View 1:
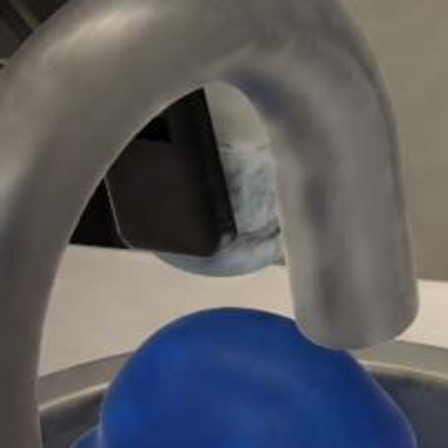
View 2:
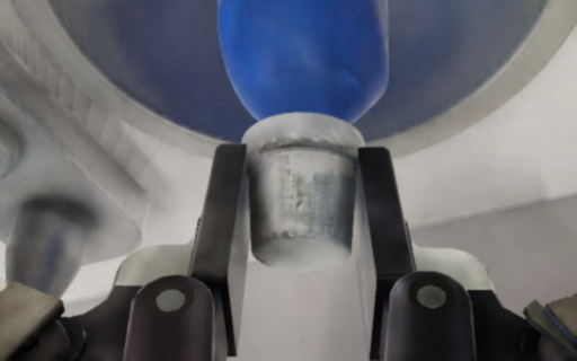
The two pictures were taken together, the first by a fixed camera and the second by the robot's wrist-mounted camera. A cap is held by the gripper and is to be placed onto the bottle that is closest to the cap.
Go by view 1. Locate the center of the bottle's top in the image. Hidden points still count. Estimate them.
[229, 326]

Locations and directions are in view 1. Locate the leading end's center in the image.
[213, 231]

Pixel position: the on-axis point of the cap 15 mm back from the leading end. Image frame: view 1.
[221, 159]

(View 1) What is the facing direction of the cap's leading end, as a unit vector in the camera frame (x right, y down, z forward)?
[-0.14, 0.80, 0.58]

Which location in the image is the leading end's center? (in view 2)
[303, 145]

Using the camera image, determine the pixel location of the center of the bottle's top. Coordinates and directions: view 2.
[301, 97]

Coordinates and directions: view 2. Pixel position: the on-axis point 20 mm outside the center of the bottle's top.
[298, 163]

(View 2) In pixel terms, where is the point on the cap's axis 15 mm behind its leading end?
[301, 210]

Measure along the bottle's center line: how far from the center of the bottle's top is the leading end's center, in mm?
17.3 mm

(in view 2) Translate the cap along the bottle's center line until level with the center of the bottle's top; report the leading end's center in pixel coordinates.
[304, 88]

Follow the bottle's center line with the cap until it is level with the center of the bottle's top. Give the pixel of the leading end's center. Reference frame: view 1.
[220, 319]

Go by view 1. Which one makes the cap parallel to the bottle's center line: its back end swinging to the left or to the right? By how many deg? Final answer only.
Left, 9 deg

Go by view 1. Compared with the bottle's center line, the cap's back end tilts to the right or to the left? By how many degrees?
Right, 9 deg

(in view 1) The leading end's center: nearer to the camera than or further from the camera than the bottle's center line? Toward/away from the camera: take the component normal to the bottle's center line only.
Further

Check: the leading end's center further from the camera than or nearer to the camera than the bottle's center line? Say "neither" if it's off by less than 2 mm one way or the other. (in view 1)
Further

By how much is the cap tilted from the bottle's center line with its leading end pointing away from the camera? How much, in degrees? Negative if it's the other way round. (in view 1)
+8
